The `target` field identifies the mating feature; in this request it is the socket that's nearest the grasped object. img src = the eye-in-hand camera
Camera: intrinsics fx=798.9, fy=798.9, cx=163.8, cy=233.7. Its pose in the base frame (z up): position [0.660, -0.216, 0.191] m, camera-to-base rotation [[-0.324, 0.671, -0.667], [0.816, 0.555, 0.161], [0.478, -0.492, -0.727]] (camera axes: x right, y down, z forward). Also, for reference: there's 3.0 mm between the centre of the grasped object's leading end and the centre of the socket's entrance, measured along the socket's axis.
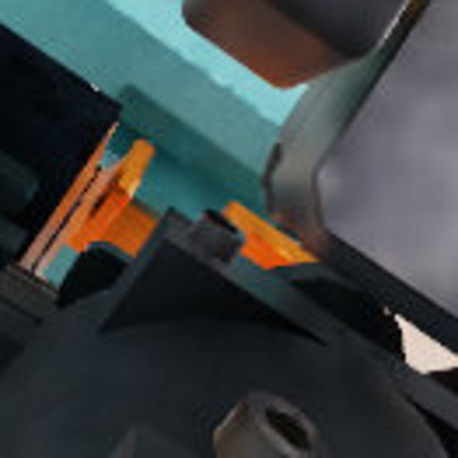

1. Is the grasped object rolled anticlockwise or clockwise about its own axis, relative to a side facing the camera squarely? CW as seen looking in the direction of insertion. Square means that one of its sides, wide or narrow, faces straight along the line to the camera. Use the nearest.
Clockwise
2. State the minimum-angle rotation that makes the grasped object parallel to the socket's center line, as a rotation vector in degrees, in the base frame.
[0, 0, 0]
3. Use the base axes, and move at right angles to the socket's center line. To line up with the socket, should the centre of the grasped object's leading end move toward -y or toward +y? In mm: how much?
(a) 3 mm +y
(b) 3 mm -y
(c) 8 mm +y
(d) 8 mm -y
d
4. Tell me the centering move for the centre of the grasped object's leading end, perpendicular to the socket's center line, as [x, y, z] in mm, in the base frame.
[0.0, -7.7, 5.7]
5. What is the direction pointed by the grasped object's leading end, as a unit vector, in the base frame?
[-1.00, -0.01, -0.01]
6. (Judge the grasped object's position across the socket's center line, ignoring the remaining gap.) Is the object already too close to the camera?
No
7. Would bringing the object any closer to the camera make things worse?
No
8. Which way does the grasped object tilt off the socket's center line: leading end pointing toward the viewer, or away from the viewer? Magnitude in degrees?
0°
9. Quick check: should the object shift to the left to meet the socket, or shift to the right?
It should shift to the left.
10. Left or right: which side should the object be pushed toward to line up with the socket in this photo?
left
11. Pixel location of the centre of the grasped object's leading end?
(206, 226)
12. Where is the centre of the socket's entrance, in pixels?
(196, 187)
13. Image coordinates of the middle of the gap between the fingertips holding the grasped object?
(200, 240)
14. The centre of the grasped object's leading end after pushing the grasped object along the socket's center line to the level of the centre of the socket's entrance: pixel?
(210, 218)
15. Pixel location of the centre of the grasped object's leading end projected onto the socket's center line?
(192, 195)
